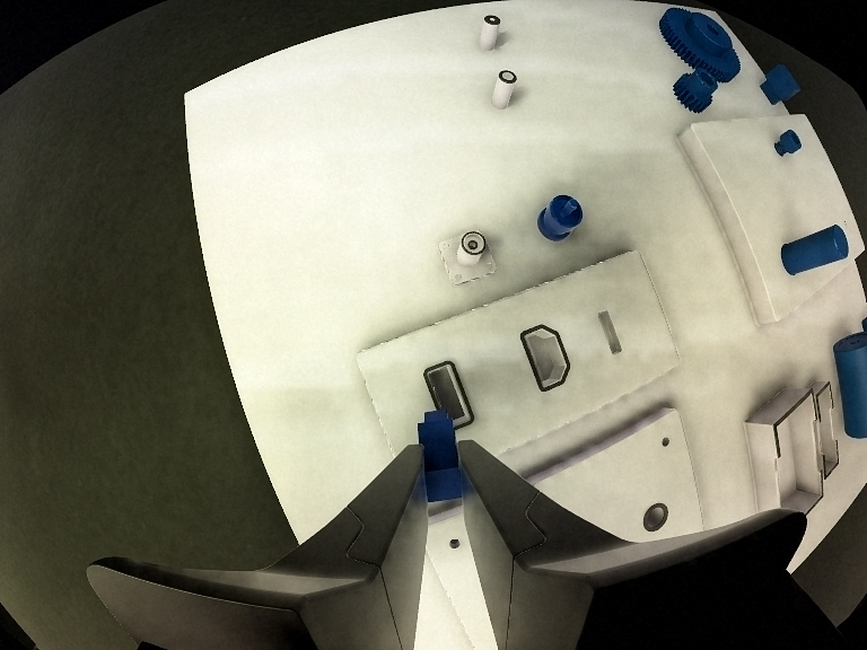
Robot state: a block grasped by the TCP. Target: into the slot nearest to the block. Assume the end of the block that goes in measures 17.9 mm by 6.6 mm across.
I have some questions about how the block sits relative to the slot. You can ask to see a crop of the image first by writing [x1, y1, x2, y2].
[360, 340, 540, 520]
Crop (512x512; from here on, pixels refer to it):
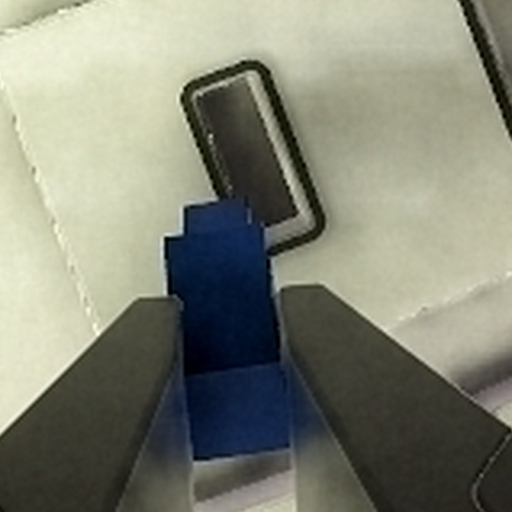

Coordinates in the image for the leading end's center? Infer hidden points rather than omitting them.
(229, 275)

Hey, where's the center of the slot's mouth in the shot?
(253, 161)

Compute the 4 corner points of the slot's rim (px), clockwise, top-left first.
(194, 95), (254, 73), (312, 225), (253, 248)

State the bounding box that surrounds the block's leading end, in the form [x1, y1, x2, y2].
[183, 195, 272, 348]

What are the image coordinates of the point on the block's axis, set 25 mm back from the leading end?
(235, 408)

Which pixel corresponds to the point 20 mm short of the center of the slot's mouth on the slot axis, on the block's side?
(270, 173)

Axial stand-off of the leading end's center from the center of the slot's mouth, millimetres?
Unclear when looking along the axis: roughly 2 to 16 mm. A side view would settle it.

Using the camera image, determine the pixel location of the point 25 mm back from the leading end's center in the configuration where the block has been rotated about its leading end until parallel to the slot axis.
(248, 322)

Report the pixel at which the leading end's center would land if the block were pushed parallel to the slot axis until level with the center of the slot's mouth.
(222, 257)

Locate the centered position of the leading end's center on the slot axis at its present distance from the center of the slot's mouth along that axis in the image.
(264, 168)

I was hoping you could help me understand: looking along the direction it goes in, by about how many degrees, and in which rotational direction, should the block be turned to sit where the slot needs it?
10° counterclockwise

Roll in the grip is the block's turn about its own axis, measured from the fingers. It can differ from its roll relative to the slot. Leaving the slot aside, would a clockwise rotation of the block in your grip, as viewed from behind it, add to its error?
No

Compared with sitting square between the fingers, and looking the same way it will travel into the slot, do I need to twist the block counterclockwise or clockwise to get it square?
clockwise

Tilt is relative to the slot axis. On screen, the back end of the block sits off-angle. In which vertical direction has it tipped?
Down

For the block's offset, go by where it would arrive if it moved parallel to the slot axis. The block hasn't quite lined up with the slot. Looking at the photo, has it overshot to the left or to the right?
It has overshot to the left.

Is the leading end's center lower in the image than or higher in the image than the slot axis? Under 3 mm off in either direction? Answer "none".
Lower

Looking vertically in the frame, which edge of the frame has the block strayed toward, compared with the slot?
The bottom edge

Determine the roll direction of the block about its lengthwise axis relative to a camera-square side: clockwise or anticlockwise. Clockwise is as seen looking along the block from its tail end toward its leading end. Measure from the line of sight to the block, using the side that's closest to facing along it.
Anticlockwise
